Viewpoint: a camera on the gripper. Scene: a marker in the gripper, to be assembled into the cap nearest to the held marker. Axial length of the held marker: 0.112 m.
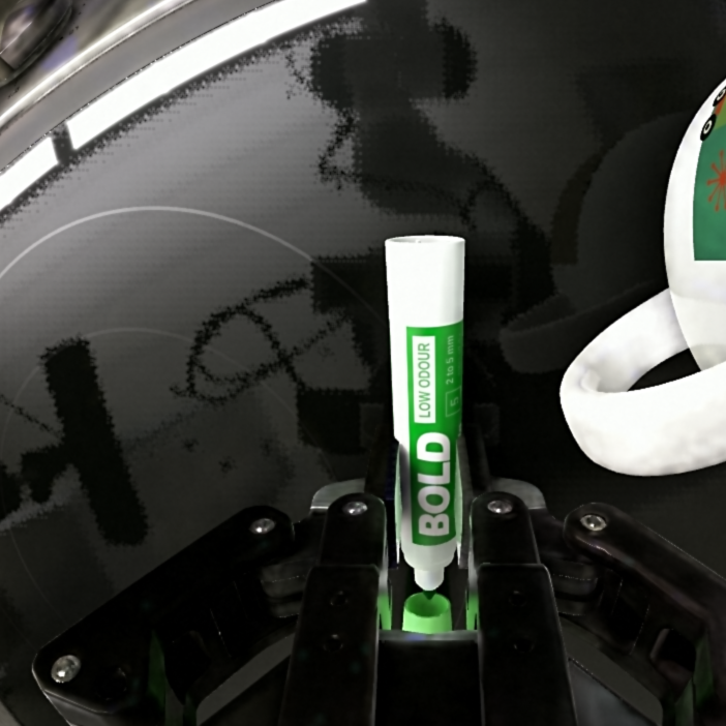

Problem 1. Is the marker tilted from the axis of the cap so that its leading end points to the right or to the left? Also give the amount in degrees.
0°
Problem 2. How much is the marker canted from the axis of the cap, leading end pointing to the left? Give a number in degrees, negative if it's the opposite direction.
0
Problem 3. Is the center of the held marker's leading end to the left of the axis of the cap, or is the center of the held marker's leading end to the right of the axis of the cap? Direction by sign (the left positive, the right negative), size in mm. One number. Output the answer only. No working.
-0.6
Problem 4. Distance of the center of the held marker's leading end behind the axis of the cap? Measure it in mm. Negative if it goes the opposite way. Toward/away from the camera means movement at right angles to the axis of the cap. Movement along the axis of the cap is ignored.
+2.6
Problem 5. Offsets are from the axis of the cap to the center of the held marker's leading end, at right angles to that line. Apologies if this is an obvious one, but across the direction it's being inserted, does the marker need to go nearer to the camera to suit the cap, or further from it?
nearer
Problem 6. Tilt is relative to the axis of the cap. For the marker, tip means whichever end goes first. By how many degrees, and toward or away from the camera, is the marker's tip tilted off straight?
10 degrees, away from the camera.
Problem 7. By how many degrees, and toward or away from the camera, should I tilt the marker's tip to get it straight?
10 degrees, toward the camera.
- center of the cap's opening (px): x=427, y=604
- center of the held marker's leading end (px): x=429, y=598
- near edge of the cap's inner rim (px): x=427, y=617
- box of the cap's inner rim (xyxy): [406, 592, 448, 617]
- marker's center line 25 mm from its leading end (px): x=428, y=540
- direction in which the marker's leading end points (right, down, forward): [0.02, 0.89, 0.46]
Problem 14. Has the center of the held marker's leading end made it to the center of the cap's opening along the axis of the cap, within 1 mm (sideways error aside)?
yes
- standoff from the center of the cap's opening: 0.8 mm
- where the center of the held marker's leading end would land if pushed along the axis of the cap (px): x=429, y=600
